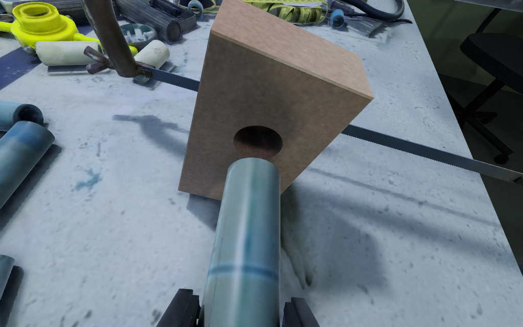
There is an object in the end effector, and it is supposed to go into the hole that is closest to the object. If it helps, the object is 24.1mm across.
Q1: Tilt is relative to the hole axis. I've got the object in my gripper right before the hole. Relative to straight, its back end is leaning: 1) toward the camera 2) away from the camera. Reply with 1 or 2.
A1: 1
